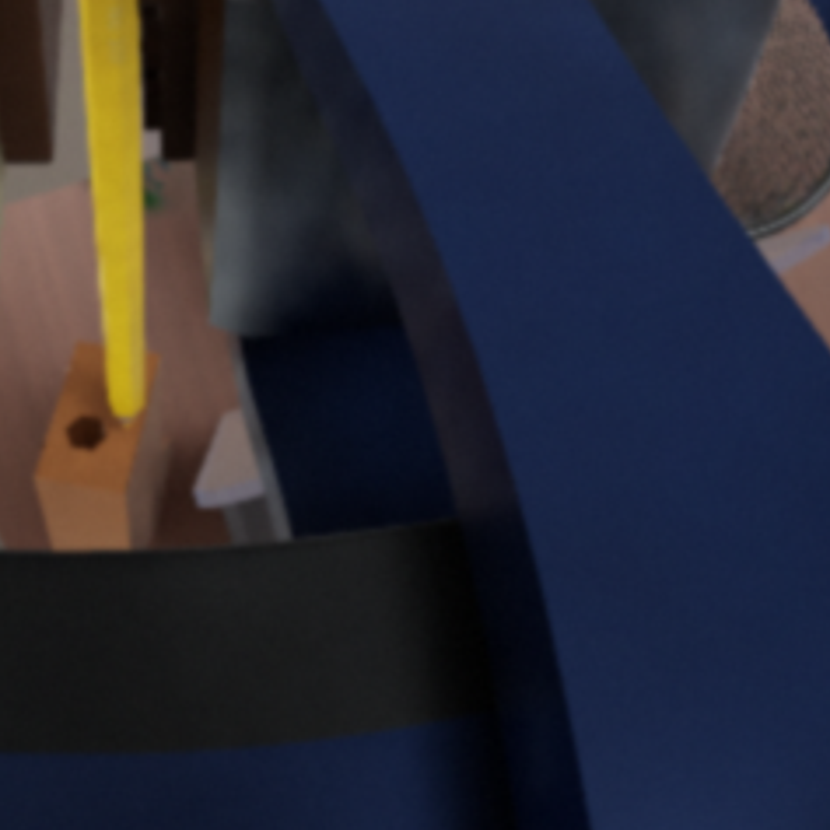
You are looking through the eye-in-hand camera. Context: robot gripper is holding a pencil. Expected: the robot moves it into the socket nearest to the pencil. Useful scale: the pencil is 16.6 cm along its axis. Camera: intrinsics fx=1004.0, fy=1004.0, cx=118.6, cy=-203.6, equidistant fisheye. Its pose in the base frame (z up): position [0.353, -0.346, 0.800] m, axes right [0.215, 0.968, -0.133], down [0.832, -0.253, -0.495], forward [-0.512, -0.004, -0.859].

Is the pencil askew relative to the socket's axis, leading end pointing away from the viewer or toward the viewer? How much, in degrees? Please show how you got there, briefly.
Leading end at x=127, y=424
50 mm back along its center line: x=122, y=315
If it were straight, that would be at x=118, y=297
The difference has a component of 17.2 px toward the viewer
At about 4.48 px/mm, that's 17.2 / 4.48 = 3.8 mm
Its rear end leans asin(3.8 / 50) = 4° that way, so its leading end points away from the viewer
Final answer: Away, 4°

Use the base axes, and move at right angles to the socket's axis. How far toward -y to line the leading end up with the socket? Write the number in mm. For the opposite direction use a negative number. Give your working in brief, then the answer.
Move to the right ≈ -9.0 mm, along [0.11, 0.98, -0.15]
Move away from the viewer ≈ 0.1 mm, along [-0.84, 0.01, -0.54]
y: -9.0 × 0.98 + 0.1 × 0.01 = -8.8 mm
Final answer: +8.8

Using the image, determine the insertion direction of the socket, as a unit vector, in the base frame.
[0.53, -0.19, -0.83]

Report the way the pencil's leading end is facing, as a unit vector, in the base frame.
[0.46, -0.20, -0.87]

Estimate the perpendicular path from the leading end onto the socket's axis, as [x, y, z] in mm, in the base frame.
[-1.1, -8.8, 1.4]

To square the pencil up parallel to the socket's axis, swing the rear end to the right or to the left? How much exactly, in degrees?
0°

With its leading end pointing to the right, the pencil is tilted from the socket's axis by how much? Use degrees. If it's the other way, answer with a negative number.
0

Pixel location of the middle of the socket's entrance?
x=86, y=432

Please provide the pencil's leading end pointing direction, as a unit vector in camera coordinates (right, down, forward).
[0.03, 0.86, 0.51]

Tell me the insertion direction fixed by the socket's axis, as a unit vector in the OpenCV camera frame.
[0.04, 0.90, 0.44]

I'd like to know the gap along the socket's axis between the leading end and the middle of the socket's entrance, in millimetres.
2.1 mm

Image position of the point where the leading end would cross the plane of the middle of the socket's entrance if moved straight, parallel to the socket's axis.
x=128, y=429
